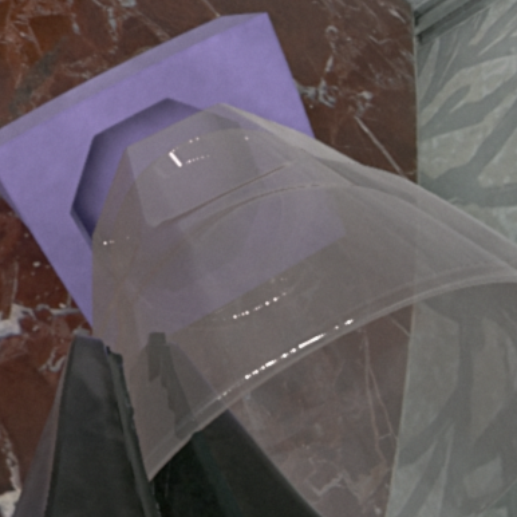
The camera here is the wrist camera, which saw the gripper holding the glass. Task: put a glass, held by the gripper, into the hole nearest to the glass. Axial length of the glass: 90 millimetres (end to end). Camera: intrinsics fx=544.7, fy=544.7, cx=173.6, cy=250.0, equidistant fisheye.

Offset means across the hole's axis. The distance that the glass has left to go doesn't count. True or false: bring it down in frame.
True
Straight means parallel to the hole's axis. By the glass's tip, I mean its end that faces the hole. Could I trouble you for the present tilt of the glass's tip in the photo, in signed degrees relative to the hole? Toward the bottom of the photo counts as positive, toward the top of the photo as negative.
-9°
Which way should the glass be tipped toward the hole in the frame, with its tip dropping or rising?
dropping
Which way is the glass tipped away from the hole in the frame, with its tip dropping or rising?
rising
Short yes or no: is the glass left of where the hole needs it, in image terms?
Yes
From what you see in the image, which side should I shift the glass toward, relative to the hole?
The right
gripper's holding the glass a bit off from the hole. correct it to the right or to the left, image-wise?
to the right
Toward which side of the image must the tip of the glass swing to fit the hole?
Left
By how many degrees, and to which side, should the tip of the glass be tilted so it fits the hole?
2° to the left
